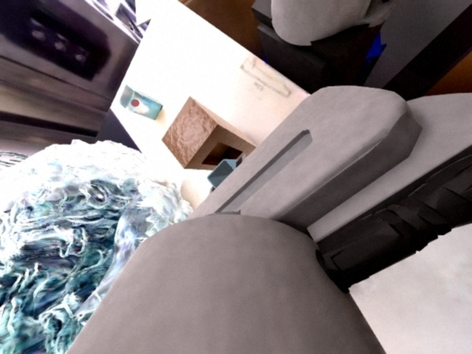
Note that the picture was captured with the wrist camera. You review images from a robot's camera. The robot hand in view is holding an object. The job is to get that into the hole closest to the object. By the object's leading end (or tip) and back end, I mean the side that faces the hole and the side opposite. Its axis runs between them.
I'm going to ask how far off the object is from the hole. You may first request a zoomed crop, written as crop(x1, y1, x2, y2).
crop(150, 100, 250, 200)
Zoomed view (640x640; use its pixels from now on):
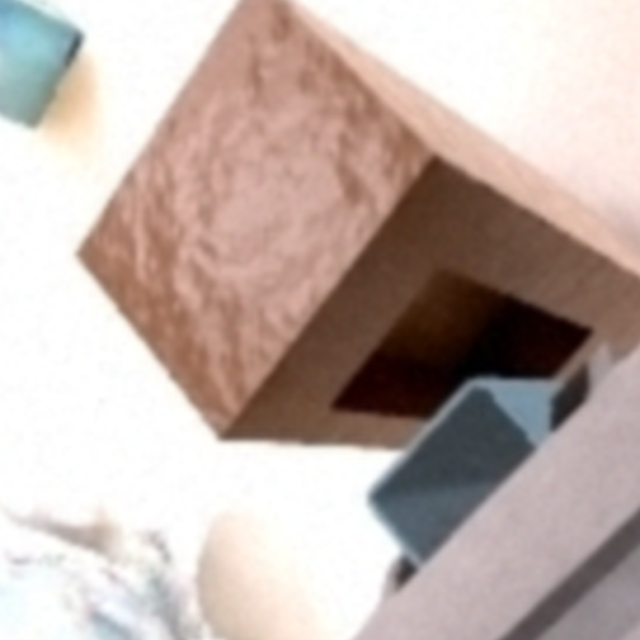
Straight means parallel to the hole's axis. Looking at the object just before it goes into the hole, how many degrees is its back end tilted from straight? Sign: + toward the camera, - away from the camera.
-6.5°
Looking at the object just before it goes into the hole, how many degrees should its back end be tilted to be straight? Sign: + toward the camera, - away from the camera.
+6.5°
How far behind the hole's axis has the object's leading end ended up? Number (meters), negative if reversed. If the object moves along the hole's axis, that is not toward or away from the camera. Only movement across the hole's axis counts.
-0.0017
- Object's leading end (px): [501, 429]
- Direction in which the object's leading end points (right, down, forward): [-0.65, -0.74, 0.17]
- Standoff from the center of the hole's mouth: 0.0139 m
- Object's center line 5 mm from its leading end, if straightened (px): [517, 448]
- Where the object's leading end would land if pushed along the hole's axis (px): [456, 380]
